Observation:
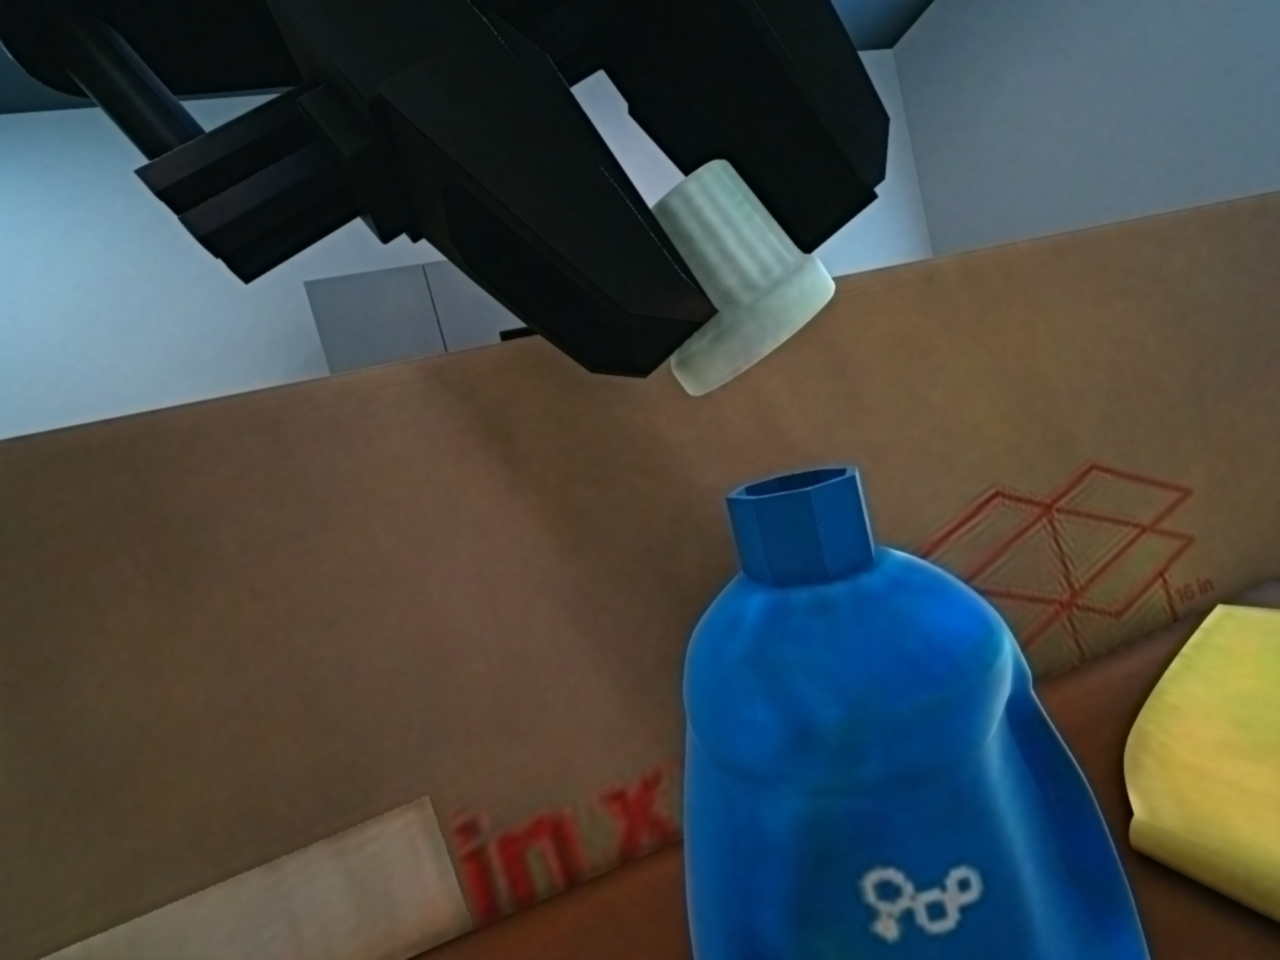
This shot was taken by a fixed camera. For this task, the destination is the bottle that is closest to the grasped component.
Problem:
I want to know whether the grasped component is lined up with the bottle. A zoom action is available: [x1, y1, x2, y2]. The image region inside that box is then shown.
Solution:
[520, 120, 960, 560]
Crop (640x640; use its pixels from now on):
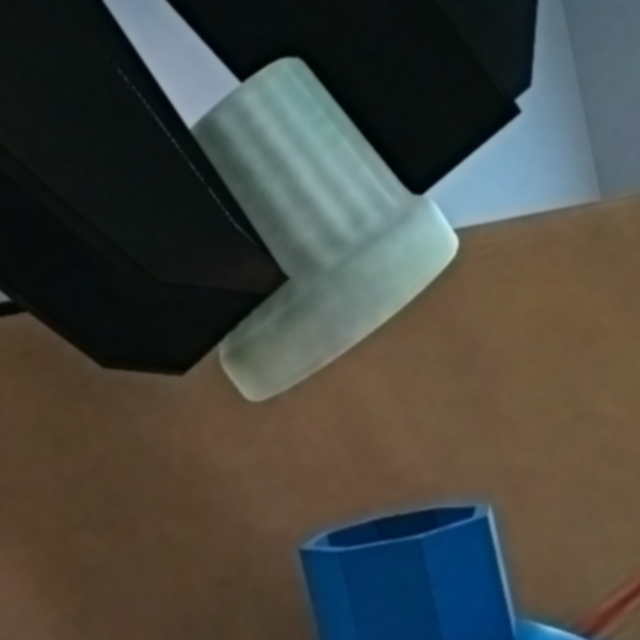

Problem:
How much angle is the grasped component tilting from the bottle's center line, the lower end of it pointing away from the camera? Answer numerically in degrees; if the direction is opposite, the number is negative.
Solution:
+15

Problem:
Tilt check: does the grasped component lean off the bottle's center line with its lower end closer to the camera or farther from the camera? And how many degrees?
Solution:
Farther, 15°

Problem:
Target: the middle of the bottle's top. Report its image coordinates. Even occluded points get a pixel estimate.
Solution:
(393, 526)

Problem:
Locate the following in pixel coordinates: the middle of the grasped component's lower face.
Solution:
(349, 328)

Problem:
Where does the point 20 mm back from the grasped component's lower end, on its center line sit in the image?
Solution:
(233, 166)

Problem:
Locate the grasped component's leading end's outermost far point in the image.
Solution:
(337, 320)

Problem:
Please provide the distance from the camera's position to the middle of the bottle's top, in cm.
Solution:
8.1 cm

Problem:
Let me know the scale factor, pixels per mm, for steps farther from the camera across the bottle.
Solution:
1.4

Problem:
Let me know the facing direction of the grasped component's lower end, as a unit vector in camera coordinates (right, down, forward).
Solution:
[0.62, 0.76, 0.19]

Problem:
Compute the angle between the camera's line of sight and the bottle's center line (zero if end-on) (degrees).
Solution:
81°

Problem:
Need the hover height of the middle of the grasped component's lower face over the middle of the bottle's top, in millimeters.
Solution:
22 mm

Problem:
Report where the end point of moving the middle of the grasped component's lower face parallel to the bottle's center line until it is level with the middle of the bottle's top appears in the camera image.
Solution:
(394, 526)

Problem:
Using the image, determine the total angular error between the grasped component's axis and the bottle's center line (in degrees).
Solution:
26°
